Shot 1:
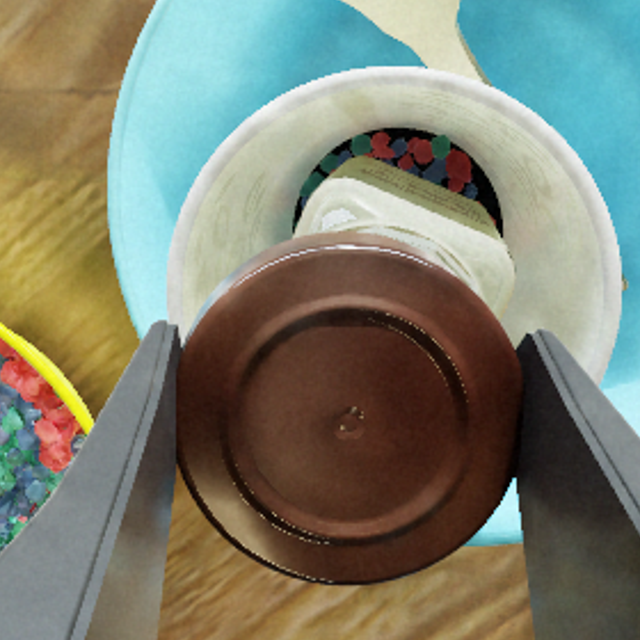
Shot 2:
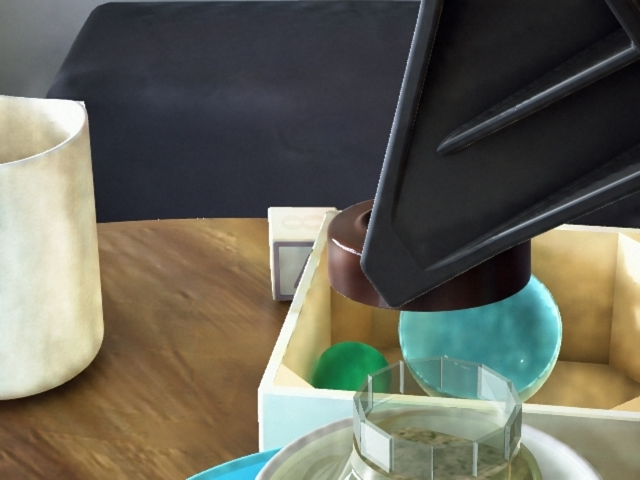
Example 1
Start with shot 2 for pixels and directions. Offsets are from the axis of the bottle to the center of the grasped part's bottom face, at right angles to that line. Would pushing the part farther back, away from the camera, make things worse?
No
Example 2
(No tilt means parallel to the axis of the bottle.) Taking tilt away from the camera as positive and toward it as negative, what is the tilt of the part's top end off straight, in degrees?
+8.1°
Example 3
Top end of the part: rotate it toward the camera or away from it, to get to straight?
Toward
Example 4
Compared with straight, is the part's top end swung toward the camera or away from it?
The top end is swung away from the camera.
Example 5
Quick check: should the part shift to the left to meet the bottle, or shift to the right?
It should shift to the right.
